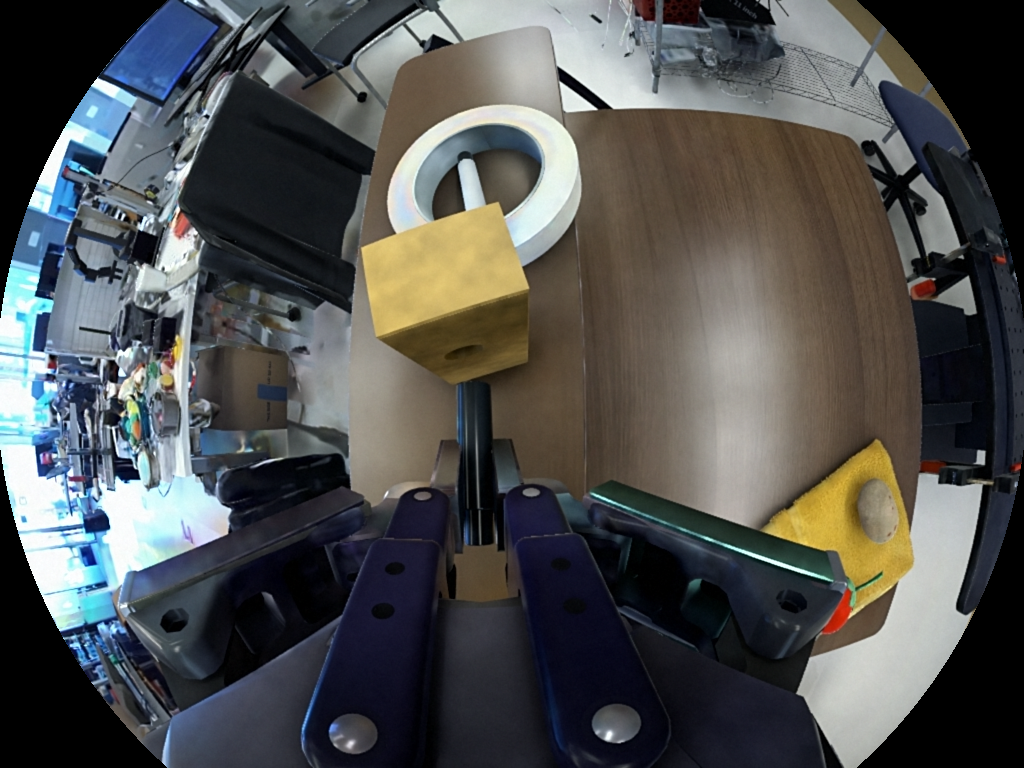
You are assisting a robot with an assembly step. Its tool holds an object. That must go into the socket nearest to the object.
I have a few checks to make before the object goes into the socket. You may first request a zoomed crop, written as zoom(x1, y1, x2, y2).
zoom(340, 280, 570, 510)
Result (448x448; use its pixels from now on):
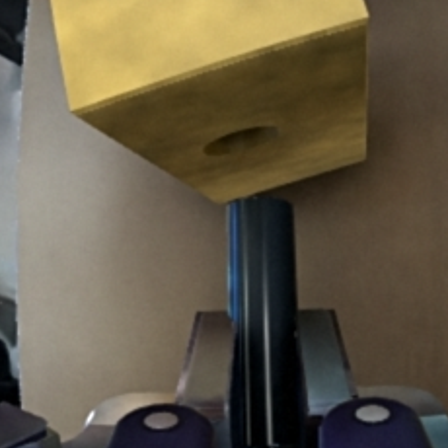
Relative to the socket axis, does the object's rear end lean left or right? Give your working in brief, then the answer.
Leading end at (260, 206)
30 mm back along its center line: (265, 375)
If it were straight, that would be at (308, 368)
The difference has a component of 41.5 px left
At about 5.78 px/mm, that's 41.5 / 5.78 = 7.2 mm
Its rear end leans asin(7.2 / 30) = 14° that way, so its leading end points right
=> Left
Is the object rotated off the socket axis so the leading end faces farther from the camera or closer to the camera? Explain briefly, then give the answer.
If it were straight, the object would be seen about 81° from end-on
It's seen about 72° from end-on
Its rear end leans 81 - 72 = 9° closer to the camera, so its leading end points farther from the camera
=> Farther
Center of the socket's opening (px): (241, 141)
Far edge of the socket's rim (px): (244, 150)
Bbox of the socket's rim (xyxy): [202, 125, 281, 155]
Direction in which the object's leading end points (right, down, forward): [-0.05, -0.95, 0.32]
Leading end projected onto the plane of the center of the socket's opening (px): (241, 138)
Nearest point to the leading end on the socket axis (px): (260, 209)
